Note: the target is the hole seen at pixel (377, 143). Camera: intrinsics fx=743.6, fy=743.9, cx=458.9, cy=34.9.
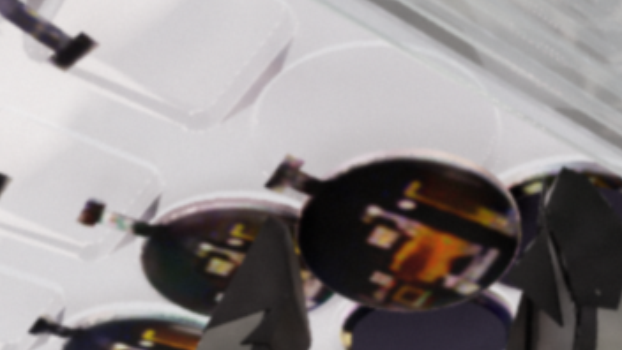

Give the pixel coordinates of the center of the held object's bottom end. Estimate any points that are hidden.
(409, 229)

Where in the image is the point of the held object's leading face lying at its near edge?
(413, 145)

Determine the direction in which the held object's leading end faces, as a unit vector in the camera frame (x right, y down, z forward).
[-0.04, -0.55, 0.84]

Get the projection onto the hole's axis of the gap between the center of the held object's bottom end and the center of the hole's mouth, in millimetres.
7

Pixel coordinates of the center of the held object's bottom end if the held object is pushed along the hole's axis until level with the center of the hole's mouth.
(409, 203)

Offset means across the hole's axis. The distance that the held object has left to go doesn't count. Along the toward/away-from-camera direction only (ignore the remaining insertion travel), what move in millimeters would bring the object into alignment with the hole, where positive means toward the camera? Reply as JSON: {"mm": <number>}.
{"mm": 19}

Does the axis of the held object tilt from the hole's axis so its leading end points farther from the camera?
yes

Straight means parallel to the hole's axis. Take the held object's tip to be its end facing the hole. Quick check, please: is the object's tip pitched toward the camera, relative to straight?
No

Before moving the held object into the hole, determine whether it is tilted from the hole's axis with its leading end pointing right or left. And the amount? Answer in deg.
1 deg right

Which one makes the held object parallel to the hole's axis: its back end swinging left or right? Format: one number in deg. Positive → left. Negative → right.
-1
